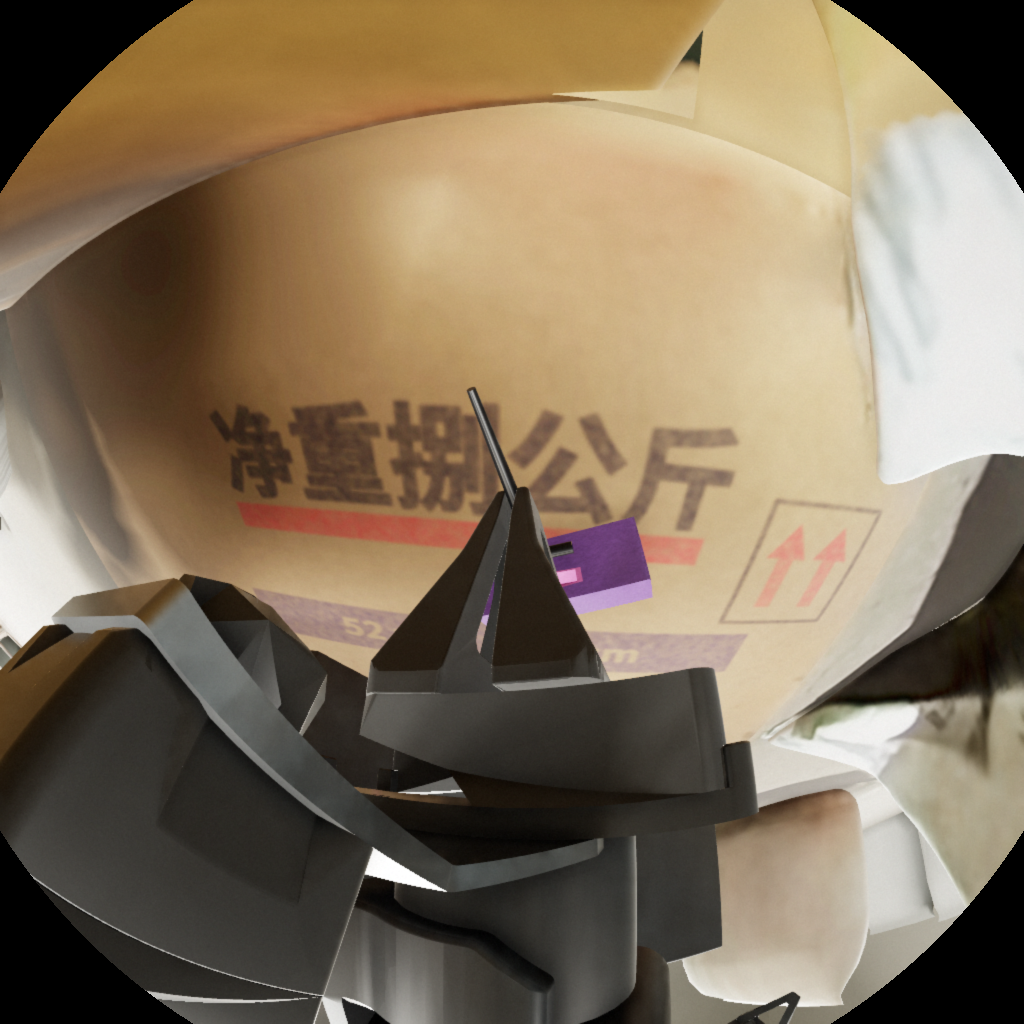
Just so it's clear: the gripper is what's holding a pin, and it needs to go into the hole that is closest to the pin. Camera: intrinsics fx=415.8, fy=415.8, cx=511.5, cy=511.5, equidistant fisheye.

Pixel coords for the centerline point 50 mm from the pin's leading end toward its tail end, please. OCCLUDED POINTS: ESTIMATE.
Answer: (496, 452)

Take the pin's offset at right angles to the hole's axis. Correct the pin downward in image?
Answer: No

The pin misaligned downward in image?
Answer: Yes

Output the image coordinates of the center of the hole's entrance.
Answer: (543, 582)

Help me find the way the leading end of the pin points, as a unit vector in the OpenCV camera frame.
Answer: [0.30, 0.74, 0.61]

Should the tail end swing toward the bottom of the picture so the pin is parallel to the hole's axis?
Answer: yes

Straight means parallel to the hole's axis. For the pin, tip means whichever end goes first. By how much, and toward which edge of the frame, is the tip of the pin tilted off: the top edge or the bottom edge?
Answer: 16° toward the bottom edge

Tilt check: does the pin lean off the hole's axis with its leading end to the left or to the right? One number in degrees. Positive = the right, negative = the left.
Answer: -1

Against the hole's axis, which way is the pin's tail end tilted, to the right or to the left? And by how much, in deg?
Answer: right, 1°

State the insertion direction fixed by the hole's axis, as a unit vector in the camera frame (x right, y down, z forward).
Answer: [0.33, 0.53, 0.78]

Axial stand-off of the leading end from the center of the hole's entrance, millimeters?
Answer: 24.6 mm

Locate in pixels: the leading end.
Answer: (538, 559)

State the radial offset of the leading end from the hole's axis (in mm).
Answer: 4.8 mm
